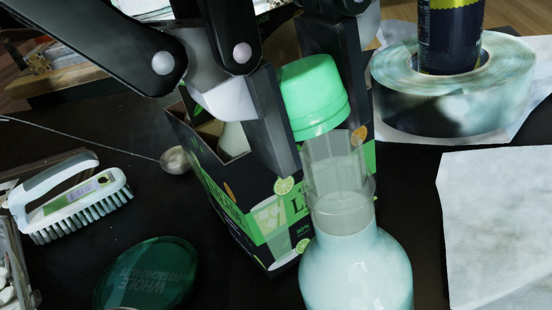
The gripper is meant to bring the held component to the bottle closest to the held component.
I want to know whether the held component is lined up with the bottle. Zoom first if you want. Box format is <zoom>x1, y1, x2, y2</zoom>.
<zoom>240, 50, 380, 190</zoom>
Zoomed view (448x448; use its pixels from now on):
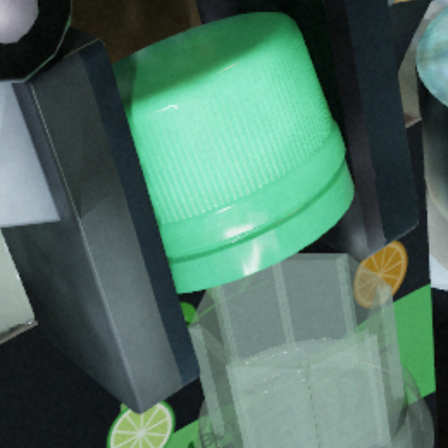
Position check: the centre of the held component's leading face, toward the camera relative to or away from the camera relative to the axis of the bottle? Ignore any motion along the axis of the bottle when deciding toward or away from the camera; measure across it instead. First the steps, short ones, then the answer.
Leading end at (235, 230), bottle at (288, 307)
Gap along the axis ≈ 7.6 mm
Pushed straight on, it lands at (247, 291)
Its miss has a component of 23.2 px away from the camera
Scale that way ≈ 5.55 px/mm
Offset = 23.2 / 5.55 = 4.2 mm
So: away
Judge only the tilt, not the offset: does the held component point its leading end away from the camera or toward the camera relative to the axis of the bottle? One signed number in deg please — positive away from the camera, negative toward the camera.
-10
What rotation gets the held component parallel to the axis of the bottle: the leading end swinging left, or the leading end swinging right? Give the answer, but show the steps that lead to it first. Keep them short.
Leading end at (235, 230)
10 mm back along its center line: (199, 142)
If it were straight, that would be at (217, 144)
The difference has a component of 17.7 px left
At about 10.33 px/mm, that's 17.7 / 10.33 = 1.7 mm
Its top leans asin(1.7 / 10) = 10° that way, so its leading end points right
So: left
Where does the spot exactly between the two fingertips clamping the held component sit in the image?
(227, 286)
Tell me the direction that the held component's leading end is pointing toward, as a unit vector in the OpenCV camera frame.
[0.39, 0.83, 0.39]
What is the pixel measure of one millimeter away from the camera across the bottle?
5.7
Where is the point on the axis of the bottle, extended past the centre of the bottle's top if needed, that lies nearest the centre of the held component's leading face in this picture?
(277, 244)
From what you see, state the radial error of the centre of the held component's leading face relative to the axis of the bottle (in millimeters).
5.7
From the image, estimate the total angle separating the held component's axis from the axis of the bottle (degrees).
14
